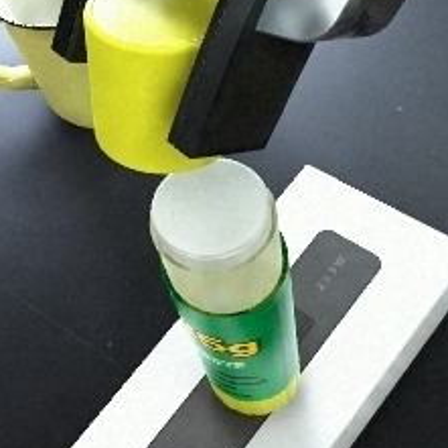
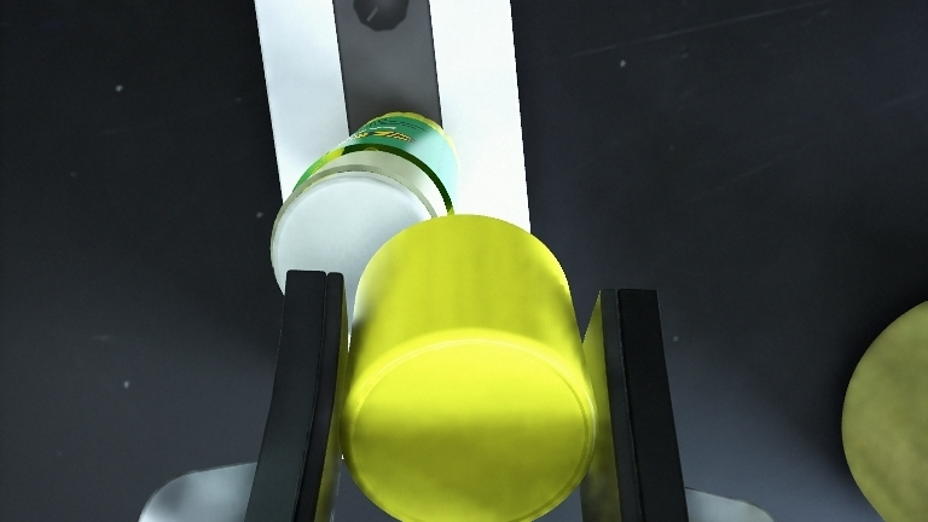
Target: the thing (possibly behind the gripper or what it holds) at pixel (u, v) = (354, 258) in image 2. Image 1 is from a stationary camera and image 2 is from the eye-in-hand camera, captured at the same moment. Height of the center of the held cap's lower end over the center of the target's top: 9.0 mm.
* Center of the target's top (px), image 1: (208, 205)
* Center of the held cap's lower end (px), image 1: (165, 125)
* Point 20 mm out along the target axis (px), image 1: (193, 150)
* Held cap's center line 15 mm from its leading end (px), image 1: (164, 66)
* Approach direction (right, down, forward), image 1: [0.31, 0.53, 0.78]
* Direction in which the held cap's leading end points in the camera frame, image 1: [0.12, 0.71, 0.69]
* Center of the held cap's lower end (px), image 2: (463, 310)
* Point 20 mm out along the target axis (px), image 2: (336, 291)
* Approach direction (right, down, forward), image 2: [0.00, -0.21, 0.98]
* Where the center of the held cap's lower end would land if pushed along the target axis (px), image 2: (463, 294)
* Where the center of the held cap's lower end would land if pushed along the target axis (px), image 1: (172, 149)

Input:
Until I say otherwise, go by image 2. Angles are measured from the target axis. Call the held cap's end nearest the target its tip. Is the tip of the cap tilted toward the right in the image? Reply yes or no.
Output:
no

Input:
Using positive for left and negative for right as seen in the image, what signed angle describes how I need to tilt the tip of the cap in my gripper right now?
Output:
-1.7°

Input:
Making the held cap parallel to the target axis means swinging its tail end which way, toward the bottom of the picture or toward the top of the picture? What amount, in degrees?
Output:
Up, 16.0°

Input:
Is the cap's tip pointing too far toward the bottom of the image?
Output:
No

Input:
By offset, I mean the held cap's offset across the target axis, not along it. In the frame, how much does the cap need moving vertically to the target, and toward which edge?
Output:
5.5 mm, toward the top edge

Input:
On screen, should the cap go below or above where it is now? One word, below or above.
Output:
above

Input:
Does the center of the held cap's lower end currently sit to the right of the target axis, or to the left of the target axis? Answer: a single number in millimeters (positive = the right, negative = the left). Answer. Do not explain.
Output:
16.2

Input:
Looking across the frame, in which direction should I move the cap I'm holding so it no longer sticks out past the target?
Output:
To the left.
